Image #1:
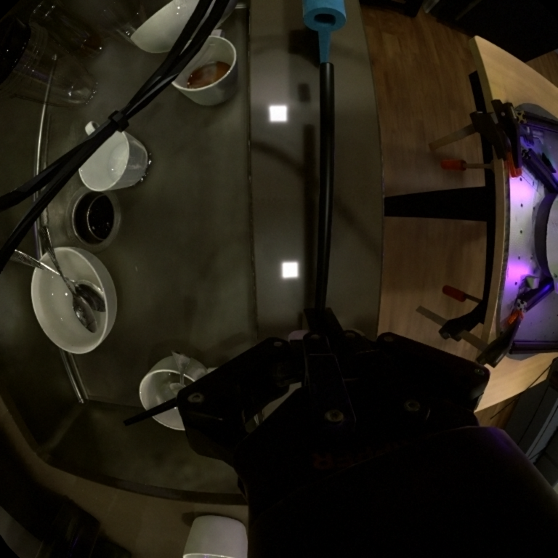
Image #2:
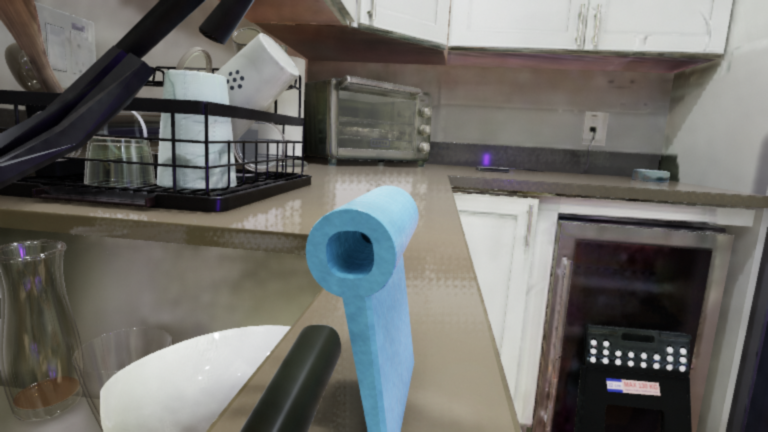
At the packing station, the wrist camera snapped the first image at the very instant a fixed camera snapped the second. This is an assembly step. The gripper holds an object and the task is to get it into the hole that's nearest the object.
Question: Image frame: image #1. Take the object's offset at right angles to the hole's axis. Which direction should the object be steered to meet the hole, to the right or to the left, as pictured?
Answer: It should be steered to the right.
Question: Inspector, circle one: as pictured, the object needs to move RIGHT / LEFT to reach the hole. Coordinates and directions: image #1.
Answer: Right
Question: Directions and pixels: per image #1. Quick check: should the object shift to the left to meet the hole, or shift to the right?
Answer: It should shift to the right.
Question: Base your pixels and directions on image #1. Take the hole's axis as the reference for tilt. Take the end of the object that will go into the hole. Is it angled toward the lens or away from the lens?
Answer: Toward the lens
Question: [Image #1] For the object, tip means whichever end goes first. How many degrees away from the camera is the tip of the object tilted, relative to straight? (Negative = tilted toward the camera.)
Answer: -8°
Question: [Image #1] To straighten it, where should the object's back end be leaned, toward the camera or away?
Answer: It should be leaned toward the camera.
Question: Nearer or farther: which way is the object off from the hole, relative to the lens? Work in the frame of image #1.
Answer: Farther
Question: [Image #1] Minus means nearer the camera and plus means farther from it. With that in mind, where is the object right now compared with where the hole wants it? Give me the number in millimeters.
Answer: +9.7 mm
